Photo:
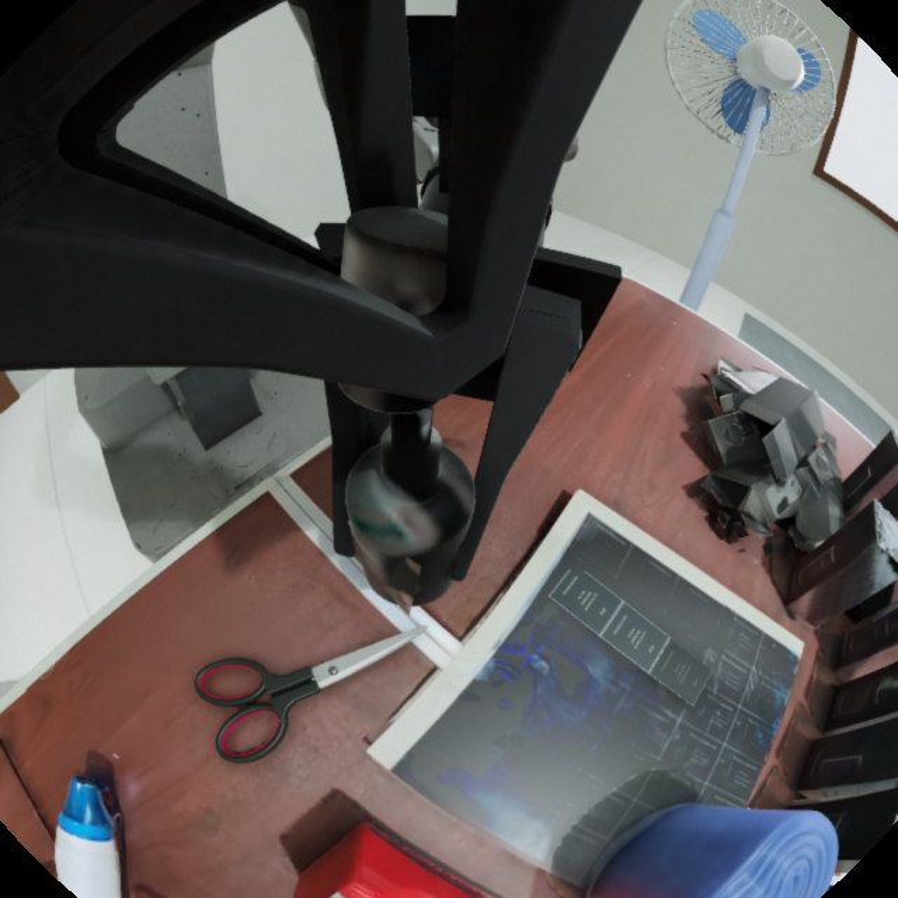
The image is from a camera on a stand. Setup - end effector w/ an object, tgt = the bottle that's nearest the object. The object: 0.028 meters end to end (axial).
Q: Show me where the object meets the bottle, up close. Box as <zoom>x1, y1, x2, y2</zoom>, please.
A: <zoom>210, 220, 530, 540</zoom>
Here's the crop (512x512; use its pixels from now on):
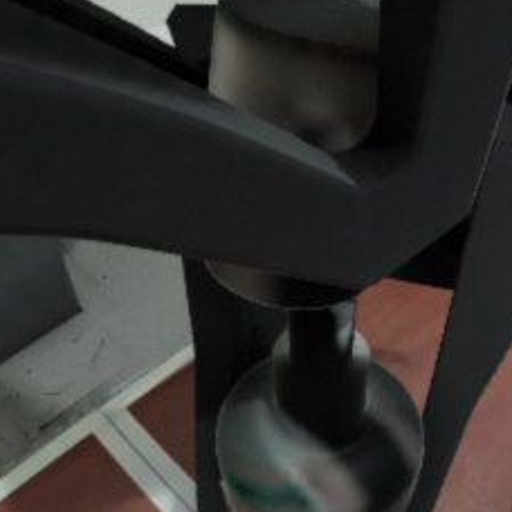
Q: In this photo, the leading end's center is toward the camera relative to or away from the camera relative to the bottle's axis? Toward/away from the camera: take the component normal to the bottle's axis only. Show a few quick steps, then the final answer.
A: Leading end at (290, 248), bottle at (322, 294)
Gap along the axis ≈ 10.5 mm
Pushed straight on, it lands at (293, 313)
Its miss has a component of 18.0 px toward the camera
Scale that way ≈ 5.59 px/mm
Offset = 18.0 / 5.59 = 3.2 mm
Answer: toward
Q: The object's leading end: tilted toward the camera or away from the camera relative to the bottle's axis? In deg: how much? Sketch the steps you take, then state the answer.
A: If it were straight, the object would be seen about 50° from end-on
It's seen about 52° from end-on
Its back end leans 52 - 50 = 2° away from the camera, so its leading end points toward the camera
Answer: 2° toward
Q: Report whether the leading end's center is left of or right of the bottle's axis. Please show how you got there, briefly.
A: Leading end at (290, 248), bottle at (322, 294)
Gap along the axis ≈ 10.5 mm
Pushed straight on, it lands at (293, 313)
Its miss has a component of 28.8 px left
Scale that way ≈ 7.9 px/mm
Offset = 28.8 / 7.9 = 3.6 mm
Answer: left
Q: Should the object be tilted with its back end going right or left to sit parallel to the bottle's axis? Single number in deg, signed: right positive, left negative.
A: -9
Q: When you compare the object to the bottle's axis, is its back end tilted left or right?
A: right
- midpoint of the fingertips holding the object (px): (343, 192)
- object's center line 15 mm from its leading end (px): (310, 132)
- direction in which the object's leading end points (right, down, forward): [-0.21, 0.65, 0.73]
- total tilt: 9°
